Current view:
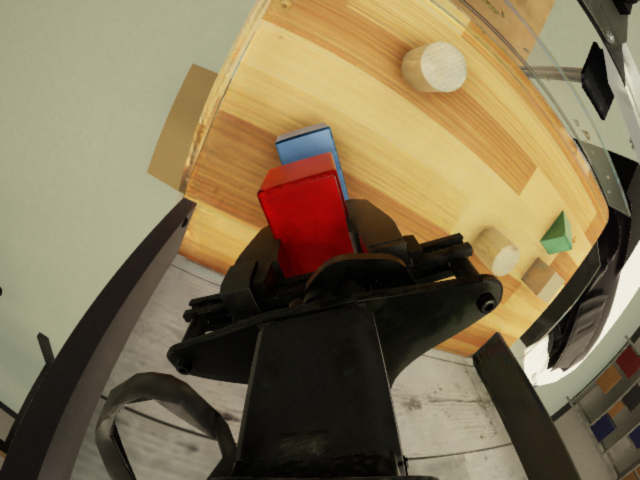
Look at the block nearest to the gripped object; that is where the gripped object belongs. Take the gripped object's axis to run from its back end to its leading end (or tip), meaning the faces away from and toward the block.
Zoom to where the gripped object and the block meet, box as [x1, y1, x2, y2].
[180, 70, 440, 330]
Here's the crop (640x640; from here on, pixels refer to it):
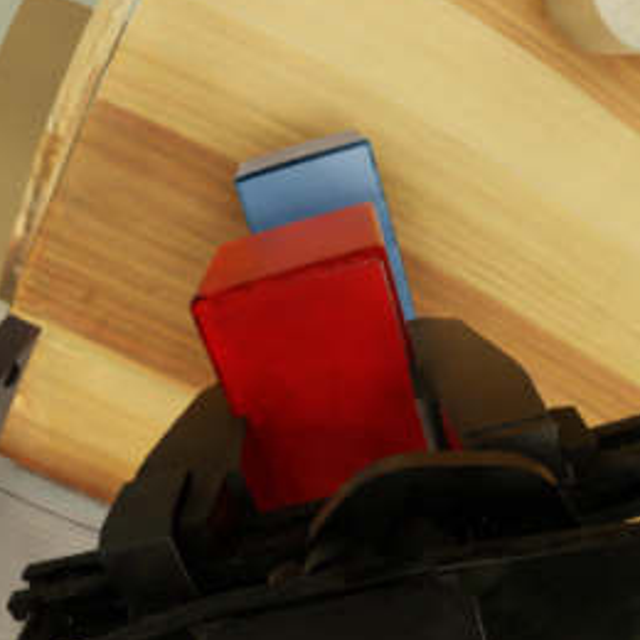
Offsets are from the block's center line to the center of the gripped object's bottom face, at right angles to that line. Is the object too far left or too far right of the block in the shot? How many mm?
Left, 3.3 mm
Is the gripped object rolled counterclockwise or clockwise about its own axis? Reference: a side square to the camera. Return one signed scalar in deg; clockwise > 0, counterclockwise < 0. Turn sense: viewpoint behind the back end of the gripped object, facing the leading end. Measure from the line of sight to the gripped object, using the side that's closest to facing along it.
-14
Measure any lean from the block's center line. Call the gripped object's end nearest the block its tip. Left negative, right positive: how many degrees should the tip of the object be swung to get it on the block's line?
-4°
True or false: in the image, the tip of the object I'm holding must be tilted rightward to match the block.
False
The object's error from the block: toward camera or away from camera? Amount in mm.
Away from camera, 8.7 mm.
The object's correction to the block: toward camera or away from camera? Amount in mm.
Toward camera, 8.7 mm.
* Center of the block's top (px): [341, 292]
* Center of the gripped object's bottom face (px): [340, 369]
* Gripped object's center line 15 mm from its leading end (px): [341, 408]
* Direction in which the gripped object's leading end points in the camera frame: [-0.02, -0.51, 0.86]
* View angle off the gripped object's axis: 26°
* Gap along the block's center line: 19.4 mm
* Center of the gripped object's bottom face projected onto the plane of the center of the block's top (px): [333, 333]
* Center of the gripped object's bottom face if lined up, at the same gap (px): [348, 324]
